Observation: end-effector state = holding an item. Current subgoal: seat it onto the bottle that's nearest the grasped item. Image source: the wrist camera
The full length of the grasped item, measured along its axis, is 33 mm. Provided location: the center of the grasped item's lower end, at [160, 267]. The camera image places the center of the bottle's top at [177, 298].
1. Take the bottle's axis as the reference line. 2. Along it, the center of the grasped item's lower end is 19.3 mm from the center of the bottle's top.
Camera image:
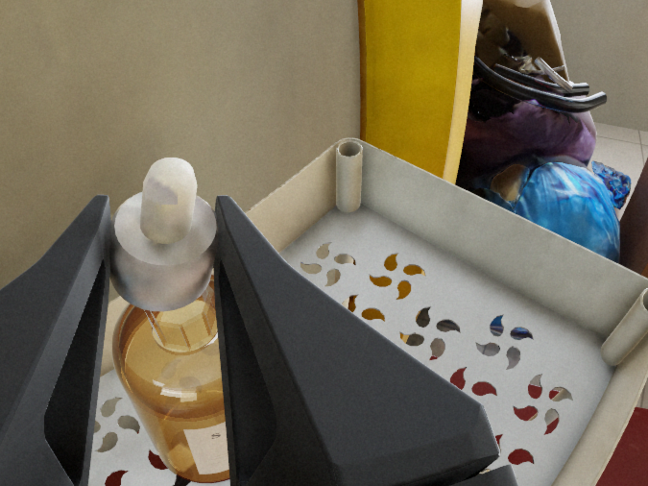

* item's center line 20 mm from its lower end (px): [160, 215]
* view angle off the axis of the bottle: 36°
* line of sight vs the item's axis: 34°
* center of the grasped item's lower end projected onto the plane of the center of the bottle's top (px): [176, 310]
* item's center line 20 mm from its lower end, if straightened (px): [140, 210]

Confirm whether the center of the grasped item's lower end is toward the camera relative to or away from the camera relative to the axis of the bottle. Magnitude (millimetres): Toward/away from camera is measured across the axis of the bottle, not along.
3.8 mm toward

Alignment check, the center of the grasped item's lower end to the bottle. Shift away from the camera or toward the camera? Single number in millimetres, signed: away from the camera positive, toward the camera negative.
3.8

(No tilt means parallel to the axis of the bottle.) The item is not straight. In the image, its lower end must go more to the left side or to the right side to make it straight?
right

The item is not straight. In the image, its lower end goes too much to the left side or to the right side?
left

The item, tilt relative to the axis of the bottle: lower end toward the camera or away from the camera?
away

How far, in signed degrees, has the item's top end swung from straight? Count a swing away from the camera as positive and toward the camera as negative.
-8°
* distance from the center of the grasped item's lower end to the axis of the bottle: 4.1 mm
